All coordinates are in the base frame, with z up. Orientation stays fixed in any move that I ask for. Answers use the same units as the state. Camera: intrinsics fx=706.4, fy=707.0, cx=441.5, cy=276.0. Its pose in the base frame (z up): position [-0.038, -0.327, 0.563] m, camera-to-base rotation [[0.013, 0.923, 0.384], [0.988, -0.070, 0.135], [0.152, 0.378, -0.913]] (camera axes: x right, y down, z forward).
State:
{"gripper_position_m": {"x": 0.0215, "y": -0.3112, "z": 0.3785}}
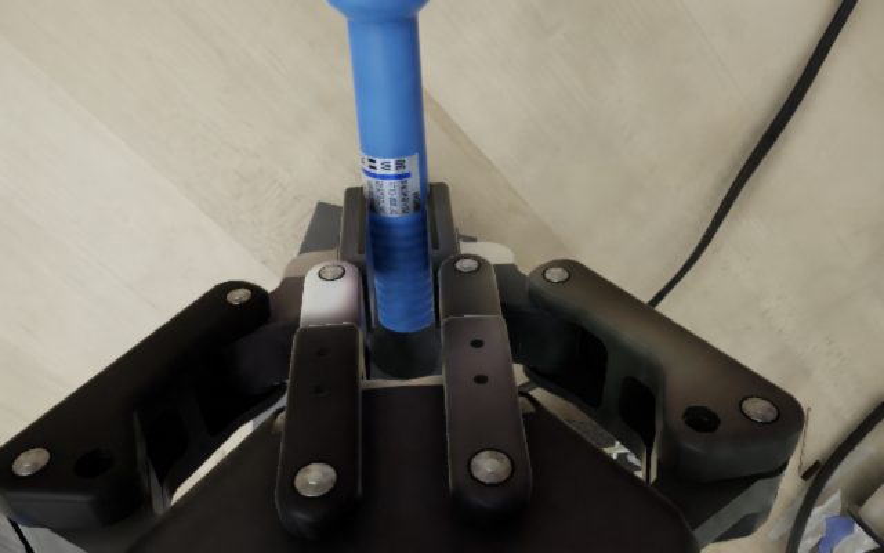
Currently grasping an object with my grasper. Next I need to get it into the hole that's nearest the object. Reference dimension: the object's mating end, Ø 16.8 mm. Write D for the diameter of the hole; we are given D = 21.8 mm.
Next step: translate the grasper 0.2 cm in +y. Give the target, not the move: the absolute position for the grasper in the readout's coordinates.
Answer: {"x": 0.0215, "y": -0.3092, "z": 0.3785}
